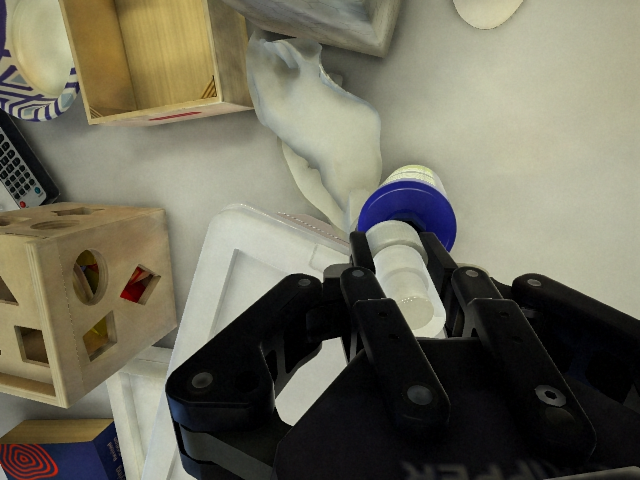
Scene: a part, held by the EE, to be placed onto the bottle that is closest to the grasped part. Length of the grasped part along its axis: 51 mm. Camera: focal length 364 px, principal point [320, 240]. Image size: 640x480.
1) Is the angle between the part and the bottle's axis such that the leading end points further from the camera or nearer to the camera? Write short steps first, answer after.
Leading end at [389, 246]
50 mm back along its center line: [414, 320]
If it were straight, that would be at [377, 287]
The difference has a component of 25.8 px further from the camera
At about 2.69 px/mm, that's 25.8 / 2.69 = 9.6 mm
Its tail end leans asin(9.6 / 50) = 11° that way, so its leading end points nearer to the camera
Answer: nearer
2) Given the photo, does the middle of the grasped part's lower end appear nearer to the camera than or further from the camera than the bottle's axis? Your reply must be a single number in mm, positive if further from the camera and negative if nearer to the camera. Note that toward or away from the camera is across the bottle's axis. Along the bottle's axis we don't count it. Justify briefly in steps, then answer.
Leading end at [389, 246], bottle at [403, 239]
Gap along the axis ≈ 5.4 mm
Pushed straight on, it lands at [390, 243]
Its miss has a component of 7.1 px further from the camera
Scale that way ≈ 2.03 px/mm
Offset = 7.1 / 2.03 = 3.5 mm
Answer: +3.5
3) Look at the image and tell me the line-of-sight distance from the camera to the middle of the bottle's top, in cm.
17.6 cm
